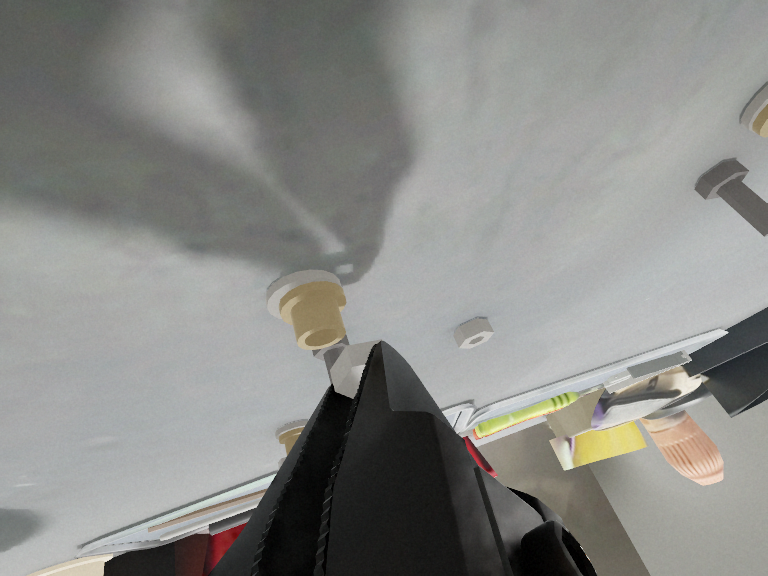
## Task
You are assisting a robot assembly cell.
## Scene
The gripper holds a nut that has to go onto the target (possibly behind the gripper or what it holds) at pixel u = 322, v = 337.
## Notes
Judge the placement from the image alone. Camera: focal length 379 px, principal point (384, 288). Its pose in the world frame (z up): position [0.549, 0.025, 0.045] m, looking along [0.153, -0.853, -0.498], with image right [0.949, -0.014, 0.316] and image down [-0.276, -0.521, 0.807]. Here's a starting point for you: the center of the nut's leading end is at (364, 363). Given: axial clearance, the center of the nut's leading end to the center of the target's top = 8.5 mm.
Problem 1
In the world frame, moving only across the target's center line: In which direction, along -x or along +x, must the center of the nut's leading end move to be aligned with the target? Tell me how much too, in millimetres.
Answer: -x, 6 mm
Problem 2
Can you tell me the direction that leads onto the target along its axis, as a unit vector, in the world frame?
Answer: [0.00, 0.00, -1.00]
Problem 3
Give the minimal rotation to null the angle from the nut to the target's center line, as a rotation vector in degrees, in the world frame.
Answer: [19, 1, 0]
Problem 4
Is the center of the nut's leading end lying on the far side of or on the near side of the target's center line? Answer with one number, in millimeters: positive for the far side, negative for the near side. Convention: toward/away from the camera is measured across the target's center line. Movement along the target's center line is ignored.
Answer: -2
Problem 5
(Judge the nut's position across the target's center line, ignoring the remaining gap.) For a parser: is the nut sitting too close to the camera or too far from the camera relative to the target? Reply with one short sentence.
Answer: It is too close to the camera.
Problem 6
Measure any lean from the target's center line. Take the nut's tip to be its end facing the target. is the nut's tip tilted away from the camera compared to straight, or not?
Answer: yes
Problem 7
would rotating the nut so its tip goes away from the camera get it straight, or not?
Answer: no
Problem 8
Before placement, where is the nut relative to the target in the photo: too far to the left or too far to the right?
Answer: It's too far to the right.
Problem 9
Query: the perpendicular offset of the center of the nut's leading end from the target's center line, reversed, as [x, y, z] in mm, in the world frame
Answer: [-6.4, -1.8, 0.0]
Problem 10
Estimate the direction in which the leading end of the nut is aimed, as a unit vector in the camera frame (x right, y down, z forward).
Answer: [-0.27, -0.59, 0.76]
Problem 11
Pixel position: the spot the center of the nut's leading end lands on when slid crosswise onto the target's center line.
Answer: (332, 377)
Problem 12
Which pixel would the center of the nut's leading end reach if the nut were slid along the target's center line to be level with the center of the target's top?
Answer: (351, 324)
